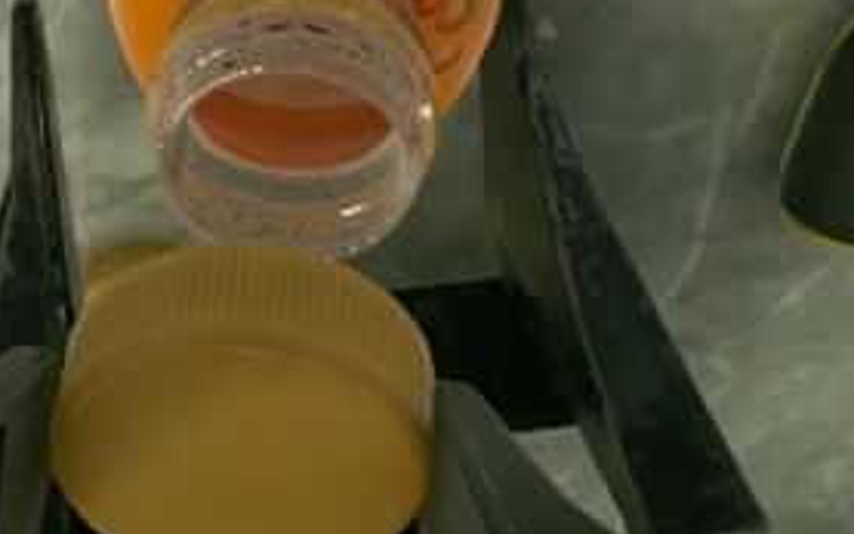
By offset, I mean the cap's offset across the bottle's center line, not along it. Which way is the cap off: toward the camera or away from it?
Away from the camera, 1.8 mm.
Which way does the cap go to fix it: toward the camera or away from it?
Toward the camera, 1.8 mm.
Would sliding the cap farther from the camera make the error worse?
Yes
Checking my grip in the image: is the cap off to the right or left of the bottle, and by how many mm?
Left, 2.3 mm
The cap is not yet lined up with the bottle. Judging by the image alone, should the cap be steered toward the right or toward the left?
Toward the right
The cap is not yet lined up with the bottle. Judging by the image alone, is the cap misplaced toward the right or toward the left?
Toward the left
